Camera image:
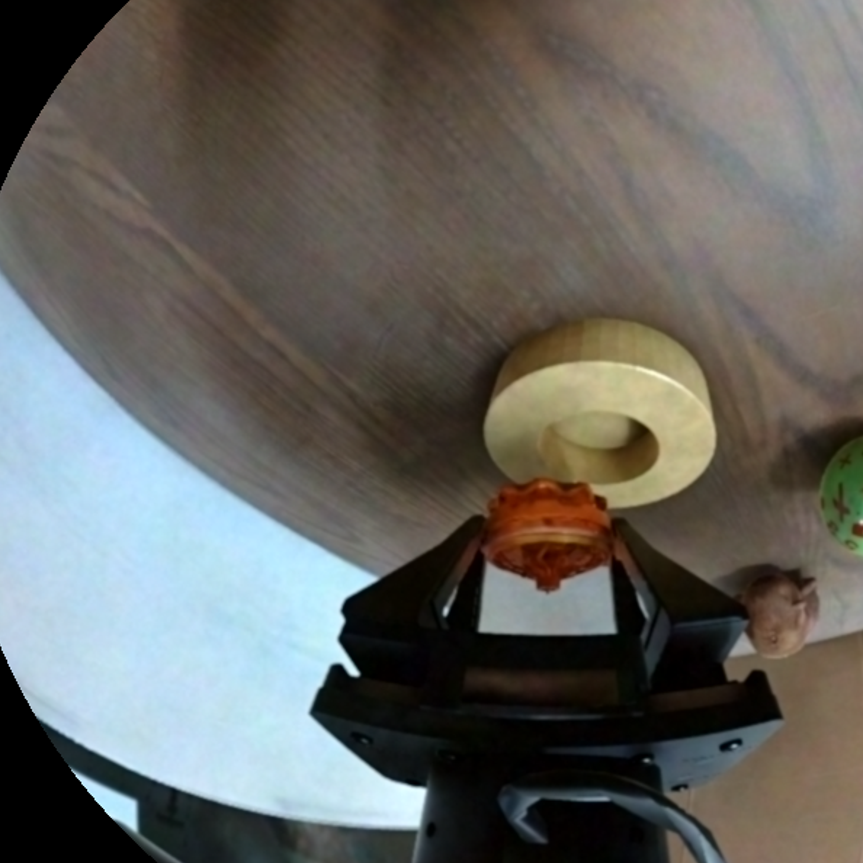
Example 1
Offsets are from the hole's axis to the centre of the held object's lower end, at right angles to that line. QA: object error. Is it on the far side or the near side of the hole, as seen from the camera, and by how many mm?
Far side, 5.8 mm

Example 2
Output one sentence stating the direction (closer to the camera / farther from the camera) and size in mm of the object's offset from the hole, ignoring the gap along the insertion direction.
The object is 5.8 mm farther from the camera.

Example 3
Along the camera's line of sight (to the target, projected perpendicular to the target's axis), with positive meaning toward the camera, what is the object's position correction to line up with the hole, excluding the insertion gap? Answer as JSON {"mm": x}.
{"mm": 5.8}

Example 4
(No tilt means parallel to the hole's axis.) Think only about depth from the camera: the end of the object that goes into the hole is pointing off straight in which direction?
Toward the camera

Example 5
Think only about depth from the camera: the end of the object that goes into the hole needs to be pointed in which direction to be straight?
Away from the camera

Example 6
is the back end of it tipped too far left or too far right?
right

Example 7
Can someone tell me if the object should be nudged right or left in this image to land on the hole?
It should be nudged right.

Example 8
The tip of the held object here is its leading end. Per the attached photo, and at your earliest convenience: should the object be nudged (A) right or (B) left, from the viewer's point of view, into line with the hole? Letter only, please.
A
